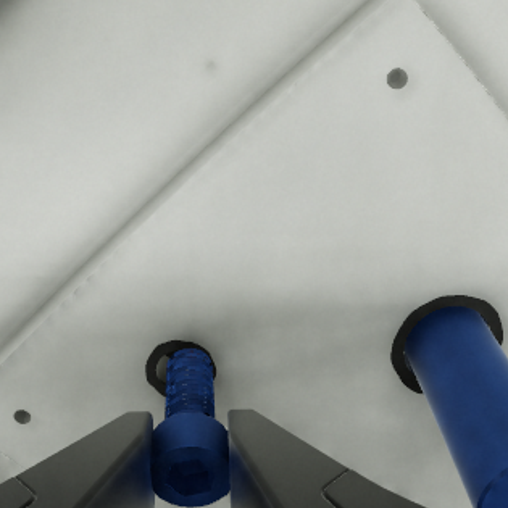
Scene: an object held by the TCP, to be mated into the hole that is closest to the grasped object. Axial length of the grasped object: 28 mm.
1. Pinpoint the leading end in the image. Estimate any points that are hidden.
[189, 367]
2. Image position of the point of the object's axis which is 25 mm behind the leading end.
[190, 464]
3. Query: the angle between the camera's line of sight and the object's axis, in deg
36°
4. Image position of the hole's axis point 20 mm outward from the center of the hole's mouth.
[180, 442]
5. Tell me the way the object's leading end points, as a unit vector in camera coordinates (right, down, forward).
[-0.06, -0.52, 0.85]
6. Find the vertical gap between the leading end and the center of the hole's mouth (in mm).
2.0 mm
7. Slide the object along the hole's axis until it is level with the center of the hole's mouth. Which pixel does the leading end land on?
[189, 361]
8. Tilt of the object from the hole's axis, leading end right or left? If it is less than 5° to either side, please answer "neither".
neither
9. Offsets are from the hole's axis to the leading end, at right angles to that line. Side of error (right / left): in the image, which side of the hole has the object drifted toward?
Right
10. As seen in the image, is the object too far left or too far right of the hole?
Too far right
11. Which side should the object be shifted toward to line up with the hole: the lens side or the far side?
the far side
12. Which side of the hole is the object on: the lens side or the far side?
the lens side
